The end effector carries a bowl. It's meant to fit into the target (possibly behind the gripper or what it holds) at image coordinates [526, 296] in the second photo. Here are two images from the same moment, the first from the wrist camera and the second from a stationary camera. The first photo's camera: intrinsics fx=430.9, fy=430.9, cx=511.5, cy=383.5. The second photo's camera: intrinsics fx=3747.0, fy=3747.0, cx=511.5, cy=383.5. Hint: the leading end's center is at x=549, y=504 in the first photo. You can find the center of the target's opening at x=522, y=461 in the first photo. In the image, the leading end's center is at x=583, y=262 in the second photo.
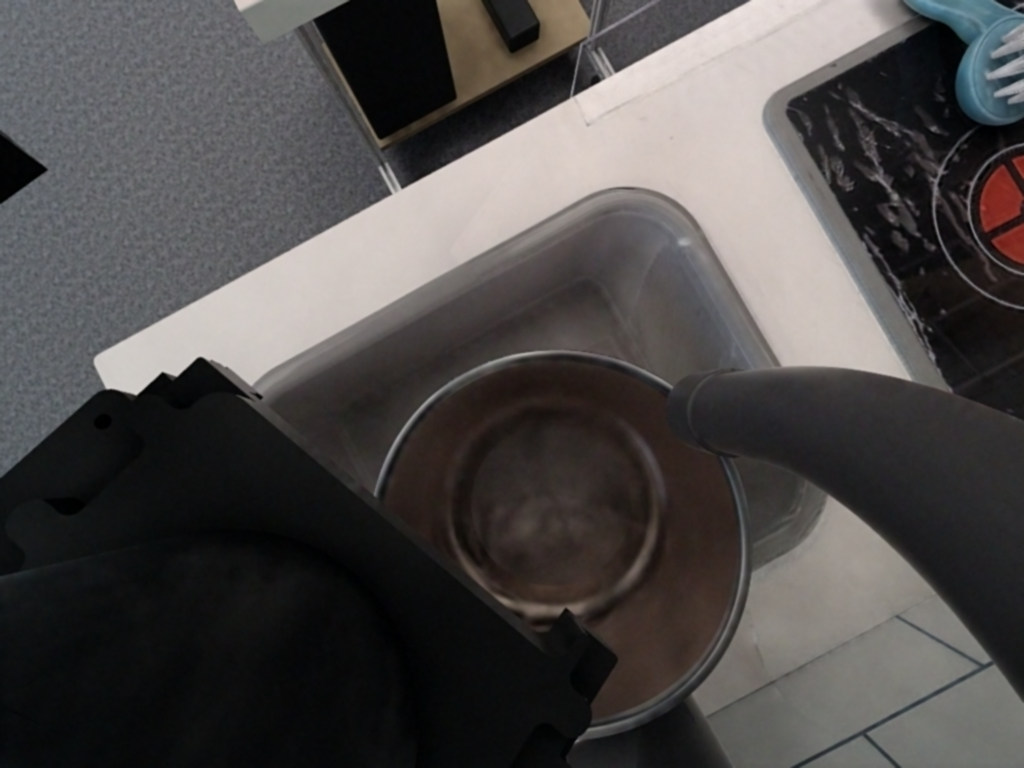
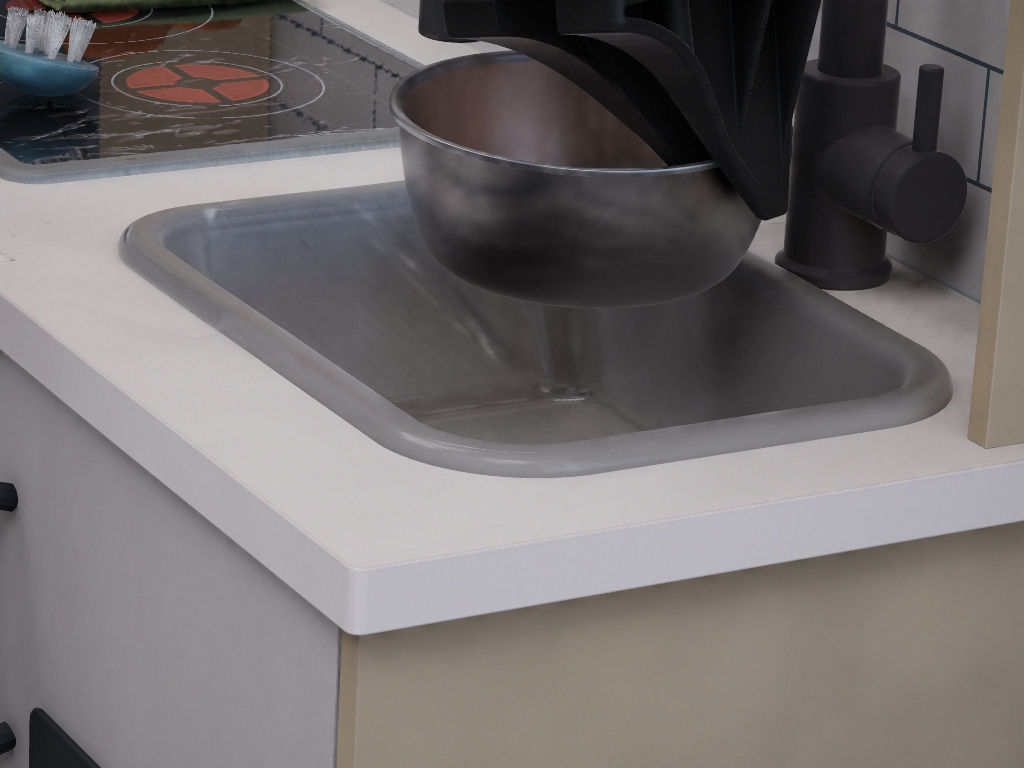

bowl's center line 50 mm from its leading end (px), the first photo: x=555, y=541
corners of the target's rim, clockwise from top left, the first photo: x=220, y=417, x=653, y=184, x=836, y=507, x=386, y=747
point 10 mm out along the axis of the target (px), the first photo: x=522, y=464
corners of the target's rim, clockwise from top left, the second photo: x=123, y=219, x=574, y=169, x=967, y=381, x=465, y=456
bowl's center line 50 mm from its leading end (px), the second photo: x=590, y=104
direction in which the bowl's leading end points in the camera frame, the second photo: [-0.04, 0.93, 0.36]
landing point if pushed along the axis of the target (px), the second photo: x=581, y=286
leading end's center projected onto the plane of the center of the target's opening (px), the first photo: x=548, y=500

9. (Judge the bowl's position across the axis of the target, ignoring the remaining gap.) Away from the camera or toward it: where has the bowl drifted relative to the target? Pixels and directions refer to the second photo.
Away from it

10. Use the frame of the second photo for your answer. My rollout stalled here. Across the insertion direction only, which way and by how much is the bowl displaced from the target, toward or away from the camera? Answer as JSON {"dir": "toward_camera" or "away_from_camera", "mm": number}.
{"dir": "away_from_camera", "mm": 12}

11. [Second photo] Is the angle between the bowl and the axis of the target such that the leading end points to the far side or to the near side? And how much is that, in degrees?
far side, 2°

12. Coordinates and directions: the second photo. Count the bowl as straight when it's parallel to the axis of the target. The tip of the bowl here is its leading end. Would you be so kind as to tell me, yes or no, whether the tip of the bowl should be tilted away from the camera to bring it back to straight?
No

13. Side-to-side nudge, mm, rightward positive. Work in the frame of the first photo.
-12 mm

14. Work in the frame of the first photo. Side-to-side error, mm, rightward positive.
12 mm

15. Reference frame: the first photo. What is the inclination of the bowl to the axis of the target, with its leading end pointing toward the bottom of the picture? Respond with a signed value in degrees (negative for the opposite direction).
+1

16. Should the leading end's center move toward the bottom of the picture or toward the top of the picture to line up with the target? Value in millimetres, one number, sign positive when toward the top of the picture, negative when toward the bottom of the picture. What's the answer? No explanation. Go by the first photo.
+17

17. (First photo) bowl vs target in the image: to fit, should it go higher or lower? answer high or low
high
